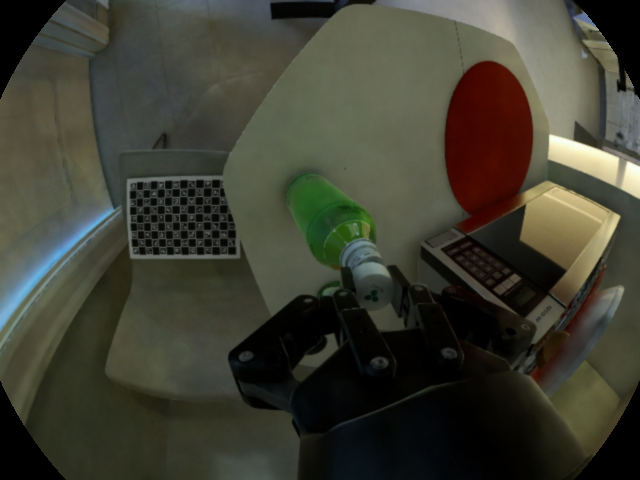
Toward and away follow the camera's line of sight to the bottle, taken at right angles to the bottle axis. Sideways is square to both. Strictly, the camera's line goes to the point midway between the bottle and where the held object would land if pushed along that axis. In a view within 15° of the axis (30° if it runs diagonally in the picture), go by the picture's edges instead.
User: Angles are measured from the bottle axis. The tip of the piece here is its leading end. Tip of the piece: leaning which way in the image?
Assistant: Right
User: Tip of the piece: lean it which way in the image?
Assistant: Left
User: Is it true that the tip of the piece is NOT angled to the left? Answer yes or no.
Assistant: yes
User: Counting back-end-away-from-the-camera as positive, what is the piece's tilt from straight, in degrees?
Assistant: -16 degrees
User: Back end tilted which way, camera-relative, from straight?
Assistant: Toward the camera.
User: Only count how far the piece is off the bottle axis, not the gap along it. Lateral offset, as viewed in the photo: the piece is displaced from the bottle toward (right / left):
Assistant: Left
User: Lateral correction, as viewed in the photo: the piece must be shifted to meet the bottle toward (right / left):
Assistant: Right
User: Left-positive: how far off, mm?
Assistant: 4.9 mm
